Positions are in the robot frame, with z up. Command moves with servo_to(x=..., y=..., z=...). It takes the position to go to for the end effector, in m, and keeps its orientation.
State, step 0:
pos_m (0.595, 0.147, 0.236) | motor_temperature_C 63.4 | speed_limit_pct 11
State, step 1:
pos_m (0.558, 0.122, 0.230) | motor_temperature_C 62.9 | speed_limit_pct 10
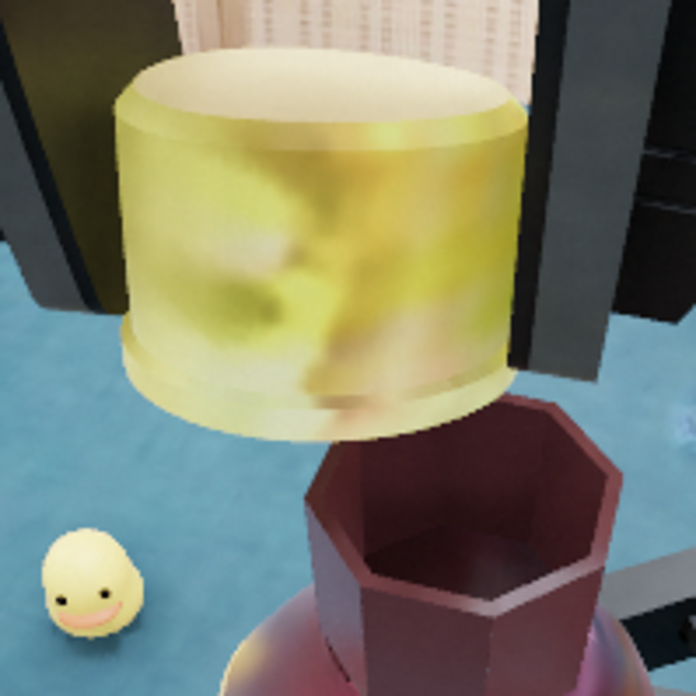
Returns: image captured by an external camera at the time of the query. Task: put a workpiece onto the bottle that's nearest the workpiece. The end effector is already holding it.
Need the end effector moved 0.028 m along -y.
servo_to(x=0.558, y=0.094, z=0.230)
